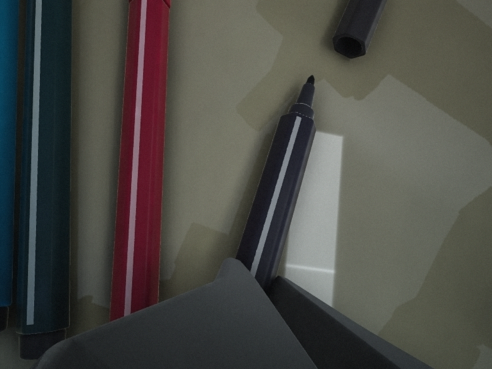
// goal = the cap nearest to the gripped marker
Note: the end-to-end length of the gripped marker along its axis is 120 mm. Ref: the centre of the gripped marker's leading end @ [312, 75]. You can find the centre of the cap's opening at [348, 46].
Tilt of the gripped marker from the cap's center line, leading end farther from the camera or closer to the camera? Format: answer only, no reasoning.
Farther
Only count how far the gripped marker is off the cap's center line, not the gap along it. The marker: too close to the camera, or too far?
Too close
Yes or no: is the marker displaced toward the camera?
Yes
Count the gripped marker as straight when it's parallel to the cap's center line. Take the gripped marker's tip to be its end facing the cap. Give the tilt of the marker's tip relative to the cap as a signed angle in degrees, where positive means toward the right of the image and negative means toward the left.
-6°
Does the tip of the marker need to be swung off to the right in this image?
Yes.
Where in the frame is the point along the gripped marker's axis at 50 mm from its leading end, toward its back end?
[267, 227]
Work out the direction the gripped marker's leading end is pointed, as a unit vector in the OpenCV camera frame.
[0.29, -0.88, 0.38]
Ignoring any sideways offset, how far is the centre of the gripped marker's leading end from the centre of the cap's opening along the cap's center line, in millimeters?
15.5 mm
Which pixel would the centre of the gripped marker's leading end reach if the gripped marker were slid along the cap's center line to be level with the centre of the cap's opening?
[329, 35]
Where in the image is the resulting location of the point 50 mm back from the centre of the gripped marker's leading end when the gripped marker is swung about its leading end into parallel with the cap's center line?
[246, 224]
